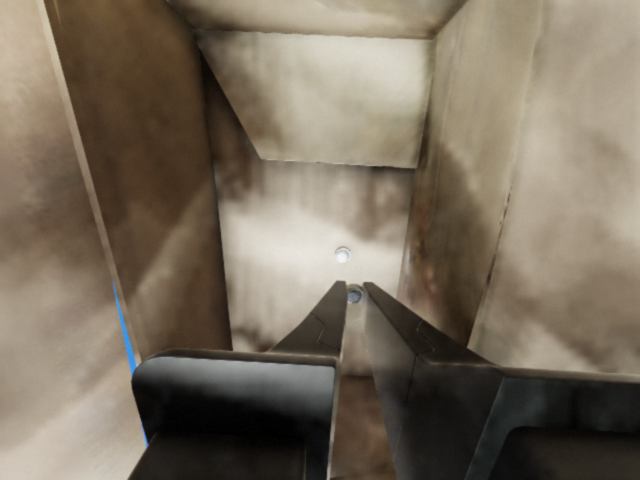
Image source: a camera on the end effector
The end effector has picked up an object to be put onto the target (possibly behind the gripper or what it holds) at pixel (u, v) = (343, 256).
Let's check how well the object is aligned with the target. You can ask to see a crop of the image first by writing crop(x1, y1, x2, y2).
crop(300, 210, 400, 310)
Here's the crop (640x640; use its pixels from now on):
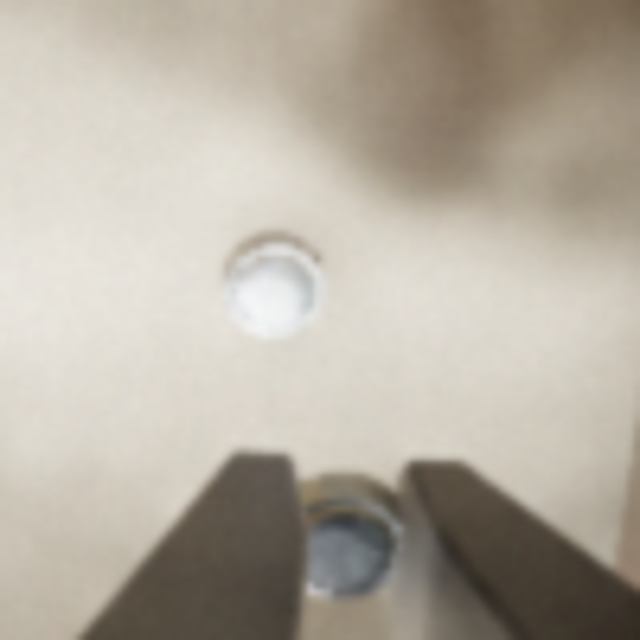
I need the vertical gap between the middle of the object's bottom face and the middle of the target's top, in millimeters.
28.4
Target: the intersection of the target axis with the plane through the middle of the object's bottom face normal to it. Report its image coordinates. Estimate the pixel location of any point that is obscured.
(306, 459)
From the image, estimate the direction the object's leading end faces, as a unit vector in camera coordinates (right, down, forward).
[0.04, -0.42, 0.91]
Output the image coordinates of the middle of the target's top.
(275, 294)
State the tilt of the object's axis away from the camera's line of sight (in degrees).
36
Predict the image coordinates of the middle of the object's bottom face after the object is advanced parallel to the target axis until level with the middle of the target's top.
(302, 346)
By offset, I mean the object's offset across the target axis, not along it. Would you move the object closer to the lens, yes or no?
Yes
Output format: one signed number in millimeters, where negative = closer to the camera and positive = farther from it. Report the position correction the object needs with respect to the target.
-5.1
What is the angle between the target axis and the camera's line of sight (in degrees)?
23
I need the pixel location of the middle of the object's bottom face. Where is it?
(339, 522)
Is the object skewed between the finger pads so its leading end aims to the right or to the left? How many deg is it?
Can't tell exactly from this view: probably between 17 degrees left and 10 degrees right. I'd look again from closer, or from another side.
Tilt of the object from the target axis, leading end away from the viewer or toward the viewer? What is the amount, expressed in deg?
Unclear from this view: probably between 15 degrees toward and 21 degrees away. A closer look or another angle would help.
